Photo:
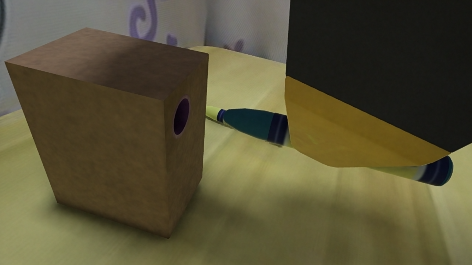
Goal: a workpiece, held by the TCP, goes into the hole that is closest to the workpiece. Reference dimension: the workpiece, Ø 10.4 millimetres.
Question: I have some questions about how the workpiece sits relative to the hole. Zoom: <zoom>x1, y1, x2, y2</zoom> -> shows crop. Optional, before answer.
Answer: <zoom>130, 40, 300, 210</zoom>
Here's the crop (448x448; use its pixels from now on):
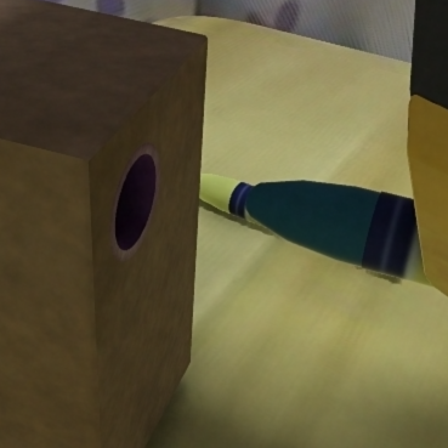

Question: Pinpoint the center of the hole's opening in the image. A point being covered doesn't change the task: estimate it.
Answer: x=136, y=202

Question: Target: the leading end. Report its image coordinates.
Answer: x=249, y=198

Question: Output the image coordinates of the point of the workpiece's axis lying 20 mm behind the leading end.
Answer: x=395, y=236

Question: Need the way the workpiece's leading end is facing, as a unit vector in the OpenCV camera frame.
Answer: [-0.95, -0.25, 0.18]

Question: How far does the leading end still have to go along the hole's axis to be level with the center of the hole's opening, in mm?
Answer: 16.0 mm

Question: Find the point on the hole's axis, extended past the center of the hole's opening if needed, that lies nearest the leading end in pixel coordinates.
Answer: x=245, y=230

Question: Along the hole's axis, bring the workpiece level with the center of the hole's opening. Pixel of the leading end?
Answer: x=138, y=171

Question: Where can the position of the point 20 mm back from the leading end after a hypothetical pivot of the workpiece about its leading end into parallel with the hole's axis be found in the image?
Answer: x=395, y=235

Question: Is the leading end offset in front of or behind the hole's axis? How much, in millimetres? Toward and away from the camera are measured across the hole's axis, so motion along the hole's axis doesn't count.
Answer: In front, 2.2 mm

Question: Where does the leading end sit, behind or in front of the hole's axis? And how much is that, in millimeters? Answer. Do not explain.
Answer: In front, 2.2 mm
